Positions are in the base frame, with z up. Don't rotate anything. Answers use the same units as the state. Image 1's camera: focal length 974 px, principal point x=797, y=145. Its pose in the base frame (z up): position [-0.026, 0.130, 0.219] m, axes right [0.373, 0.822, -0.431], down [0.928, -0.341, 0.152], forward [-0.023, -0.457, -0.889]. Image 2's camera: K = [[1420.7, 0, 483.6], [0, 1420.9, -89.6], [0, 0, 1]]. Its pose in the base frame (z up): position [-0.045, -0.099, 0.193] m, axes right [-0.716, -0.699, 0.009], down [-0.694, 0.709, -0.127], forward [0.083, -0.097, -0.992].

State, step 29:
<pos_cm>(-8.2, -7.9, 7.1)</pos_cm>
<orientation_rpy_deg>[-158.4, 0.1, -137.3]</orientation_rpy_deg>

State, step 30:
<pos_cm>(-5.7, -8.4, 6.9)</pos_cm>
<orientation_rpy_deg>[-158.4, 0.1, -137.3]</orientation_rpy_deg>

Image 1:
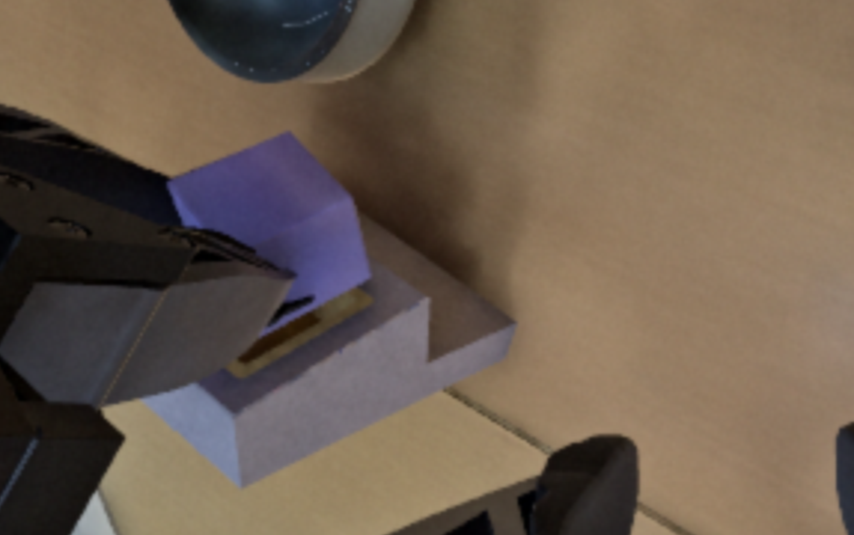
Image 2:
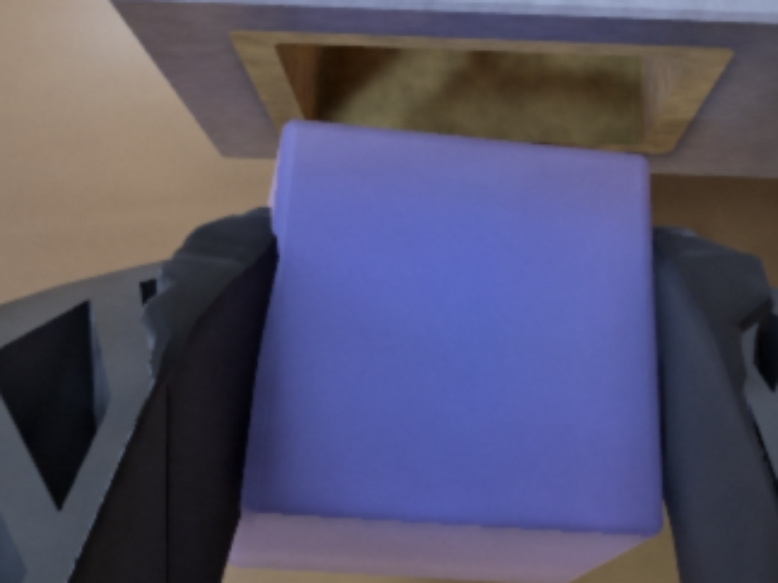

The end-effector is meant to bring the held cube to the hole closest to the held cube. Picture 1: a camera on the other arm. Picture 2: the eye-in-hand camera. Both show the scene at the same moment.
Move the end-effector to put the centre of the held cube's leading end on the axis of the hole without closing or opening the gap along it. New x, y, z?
(-5.8, -8.7, 7.4)
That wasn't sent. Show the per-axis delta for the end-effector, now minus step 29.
(2.5, -0.5, -0.2)
